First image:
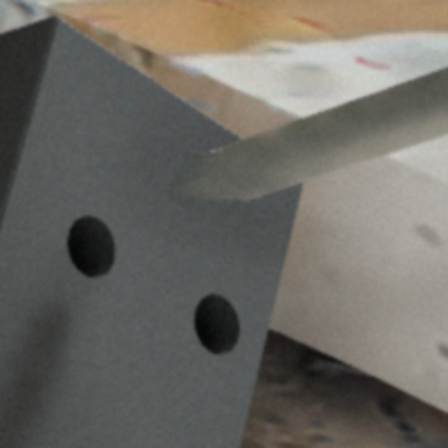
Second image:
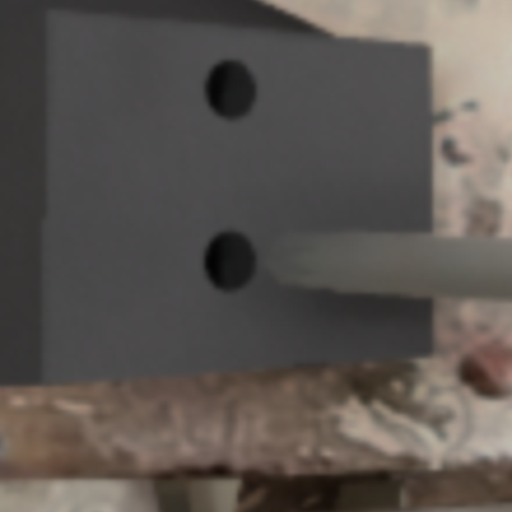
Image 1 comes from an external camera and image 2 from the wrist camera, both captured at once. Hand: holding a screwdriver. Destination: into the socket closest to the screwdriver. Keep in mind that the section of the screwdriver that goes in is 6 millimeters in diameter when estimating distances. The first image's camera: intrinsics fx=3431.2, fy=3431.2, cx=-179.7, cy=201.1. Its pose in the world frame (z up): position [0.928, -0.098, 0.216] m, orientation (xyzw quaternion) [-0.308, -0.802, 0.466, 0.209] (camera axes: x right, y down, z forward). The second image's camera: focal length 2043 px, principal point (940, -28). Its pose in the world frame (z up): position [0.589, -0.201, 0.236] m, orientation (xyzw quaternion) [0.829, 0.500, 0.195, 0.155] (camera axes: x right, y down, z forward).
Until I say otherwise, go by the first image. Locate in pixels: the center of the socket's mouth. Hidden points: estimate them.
(91, 246)
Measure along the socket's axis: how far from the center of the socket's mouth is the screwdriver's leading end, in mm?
12 mm
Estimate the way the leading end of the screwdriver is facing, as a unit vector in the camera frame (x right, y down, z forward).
[-0.54, 0.21, 0.82]
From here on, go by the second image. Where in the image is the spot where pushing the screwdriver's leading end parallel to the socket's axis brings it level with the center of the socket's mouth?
(200, 262)
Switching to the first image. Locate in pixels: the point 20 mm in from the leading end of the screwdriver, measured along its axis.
(303, 150)
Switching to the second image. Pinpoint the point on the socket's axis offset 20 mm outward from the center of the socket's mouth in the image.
(355, 252)
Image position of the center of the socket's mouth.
(230, 261)
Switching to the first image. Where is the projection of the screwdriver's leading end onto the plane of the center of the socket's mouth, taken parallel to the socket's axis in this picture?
(99, 213)
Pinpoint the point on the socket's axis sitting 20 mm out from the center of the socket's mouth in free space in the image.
(224, 212)
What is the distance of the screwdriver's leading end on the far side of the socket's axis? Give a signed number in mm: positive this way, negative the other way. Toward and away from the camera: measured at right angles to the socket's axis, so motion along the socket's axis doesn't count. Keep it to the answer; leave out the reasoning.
2
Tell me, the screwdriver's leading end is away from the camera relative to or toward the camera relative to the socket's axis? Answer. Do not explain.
Away
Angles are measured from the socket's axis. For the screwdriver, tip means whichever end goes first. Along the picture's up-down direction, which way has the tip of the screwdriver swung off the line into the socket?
Downward
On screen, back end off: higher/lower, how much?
Higher, 2°
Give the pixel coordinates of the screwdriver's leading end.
(174, 193)
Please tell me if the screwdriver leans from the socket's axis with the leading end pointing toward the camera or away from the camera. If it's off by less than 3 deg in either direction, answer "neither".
Away
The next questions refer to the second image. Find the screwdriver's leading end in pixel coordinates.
(271, 257)
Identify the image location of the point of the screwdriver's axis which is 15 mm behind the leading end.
(370, 262)
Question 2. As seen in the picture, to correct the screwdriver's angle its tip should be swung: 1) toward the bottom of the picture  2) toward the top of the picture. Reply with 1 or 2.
1
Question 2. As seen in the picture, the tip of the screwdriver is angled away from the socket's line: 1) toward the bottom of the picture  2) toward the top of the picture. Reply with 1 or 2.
2
